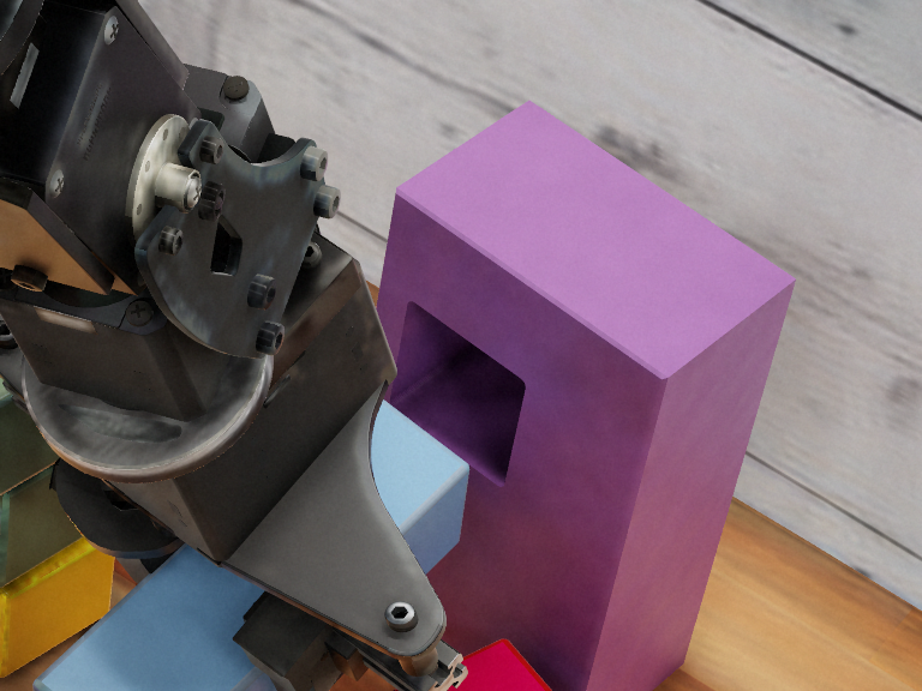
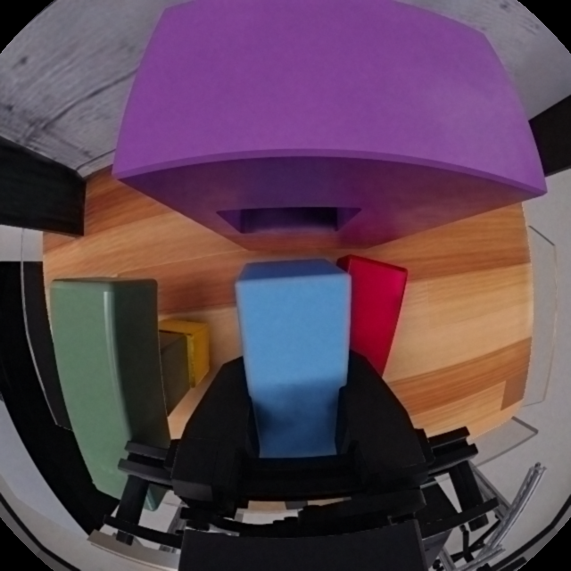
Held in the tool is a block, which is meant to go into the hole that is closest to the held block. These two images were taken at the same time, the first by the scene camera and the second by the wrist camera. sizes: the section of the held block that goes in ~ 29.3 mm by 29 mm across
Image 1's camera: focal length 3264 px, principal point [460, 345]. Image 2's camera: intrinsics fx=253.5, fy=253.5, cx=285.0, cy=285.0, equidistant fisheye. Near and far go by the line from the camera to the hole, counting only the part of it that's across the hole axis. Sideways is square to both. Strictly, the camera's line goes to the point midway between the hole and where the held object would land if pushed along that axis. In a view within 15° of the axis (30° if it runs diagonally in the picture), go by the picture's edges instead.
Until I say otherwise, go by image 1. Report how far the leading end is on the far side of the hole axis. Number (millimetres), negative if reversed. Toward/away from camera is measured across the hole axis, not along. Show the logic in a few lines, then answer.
Image 1: leading end at [410, 459], hole at [456, 394]
Image 2: leading end at [289, 266], hole at [288, 222]
Let g be the gap along the axis, d the offset away from image 1's camera, and s the offset downward in image 1
s ≈ 4.9 mm
In image 1 it looks 14.5 mm out along the axis: 0.81 g + 0.59 d = 14.5
In image 2 it looks 12.9 mm out along the axis: 0.98 g + 0.18 d + 0.1 s = 12.9
Solving: g = 10.9 mm, d = 9.6 mm
So: 9.6
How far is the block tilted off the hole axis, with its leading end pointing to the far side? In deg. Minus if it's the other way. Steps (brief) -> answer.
If it were straight, the block would be seen about 55° from end-on
It's seen about 65° from end-on
Its rear end leans 65 - 55 = 10° to the far side, so its leading end points to the near side
So: -10
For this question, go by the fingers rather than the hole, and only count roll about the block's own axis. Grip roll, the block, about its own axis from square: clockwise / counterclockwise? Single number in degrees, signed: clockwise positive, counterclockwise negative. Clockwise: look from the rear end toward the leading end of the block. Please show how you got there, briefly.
Across its leading end, its midline runs from [353, 416] to [468, 503]
Square in the fingers, that would run from [353, 419] to [468, 500]
So it's rolled about 5° clockwise
So: 5
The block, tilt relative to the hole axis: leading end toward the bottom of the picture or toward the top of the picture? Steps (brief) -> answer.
Leading end at [410, 459]
50 mm back along its center line: [236, 627]
If it were straight, that would be at [231, 591]
The difference has a component of 32.3 px toward the bottom of the picture
At about 5.39 px/mm, that's 32.3 / 5.39 = 6.0 mm
Its rear end leans asin(6.0 / 50) = 7° that way, so its leading end points toward the top of the picture
So: up
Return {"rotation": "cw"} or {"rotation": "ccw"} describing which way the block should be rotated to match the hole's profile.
{"rotation": "ccw"}
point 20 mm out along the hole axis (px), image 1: [387, 444]
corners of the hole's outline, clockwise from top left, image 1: [408, 297], [526, 382], [503, 489], [388, 405]
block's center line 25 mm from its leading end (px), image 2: [292, 343]
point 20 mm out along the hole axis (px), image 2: [290, 301]
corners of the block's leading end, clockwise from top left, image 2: [243, 262], [326, 257], [353, 273], [232, 281]
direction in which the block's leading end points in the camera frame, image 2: [-0.05, -0.97, -0.24]
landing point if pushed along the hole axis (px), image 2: [288, 229]
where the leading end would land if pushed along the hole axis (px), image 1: [447, 432]
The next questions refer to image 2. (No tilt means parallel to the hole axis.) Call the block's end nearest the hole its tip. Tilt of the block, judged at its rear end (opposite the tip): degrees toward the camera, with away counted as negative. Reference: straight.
-12°
